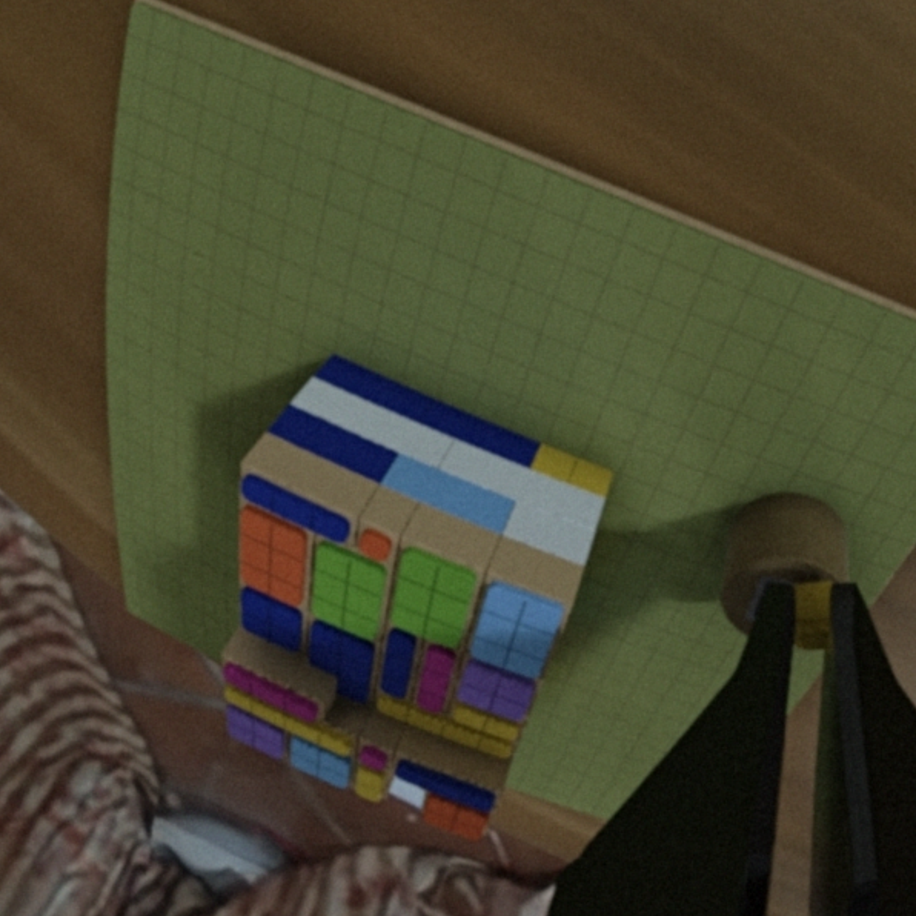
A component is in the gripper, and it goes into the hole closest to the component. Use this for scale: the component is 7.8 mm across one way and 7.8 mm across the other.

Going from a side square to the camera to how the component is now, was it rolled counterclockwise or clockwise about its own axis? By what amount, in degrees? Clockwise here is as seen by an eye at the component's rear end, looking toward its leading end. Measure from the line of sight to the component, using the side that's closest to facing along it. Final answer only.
10 deg counterclockwise

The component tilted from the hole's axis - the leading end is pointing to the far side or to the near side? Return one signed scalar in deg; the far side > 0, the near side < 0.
0

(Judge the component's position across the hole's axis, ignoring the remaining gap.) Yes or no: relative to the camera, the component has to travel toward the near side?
No

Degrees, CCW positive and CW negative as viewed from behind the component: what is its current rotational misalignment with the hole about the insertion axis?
26°
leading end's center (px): (815, 597)
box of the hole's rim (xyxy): [752, 581, 818, 626]
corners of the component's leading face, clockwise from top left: (791, 584), (832, 580), (838, 608), (798, 612)
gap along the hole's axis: 2.2 mm
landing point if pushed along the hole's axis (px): (815, 589)
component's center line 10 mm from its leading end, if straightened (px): (814, 635)
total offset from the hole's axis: 7.4 mm
